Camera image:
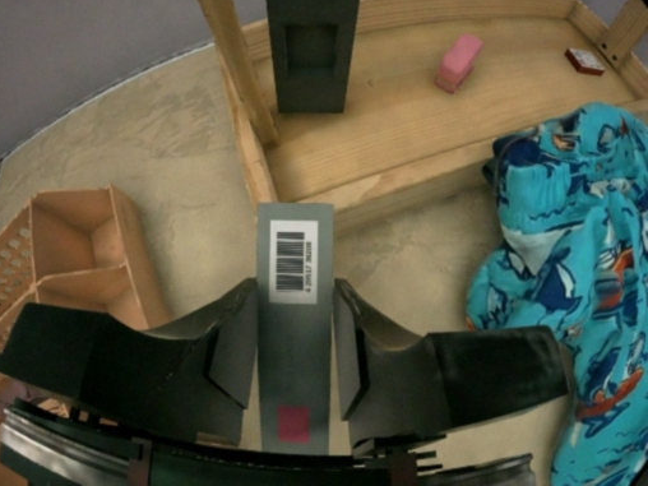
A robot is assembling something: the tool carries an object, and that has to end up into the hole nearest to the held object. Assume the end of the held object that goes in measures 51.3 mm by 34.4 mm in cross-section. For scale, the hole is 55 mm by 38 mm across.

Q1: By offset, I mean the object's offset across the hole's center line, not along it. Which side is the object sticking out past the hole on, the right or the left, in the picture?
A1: left
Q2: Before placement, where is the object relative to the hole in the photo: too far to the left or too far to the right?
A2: It's too far to the left.
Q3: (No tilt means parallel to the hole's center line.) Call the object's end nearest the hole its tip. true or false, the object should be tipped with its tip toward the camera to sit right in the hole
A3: false
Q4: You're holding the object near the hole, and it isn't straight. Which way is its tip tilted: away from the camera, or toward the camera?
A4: toward
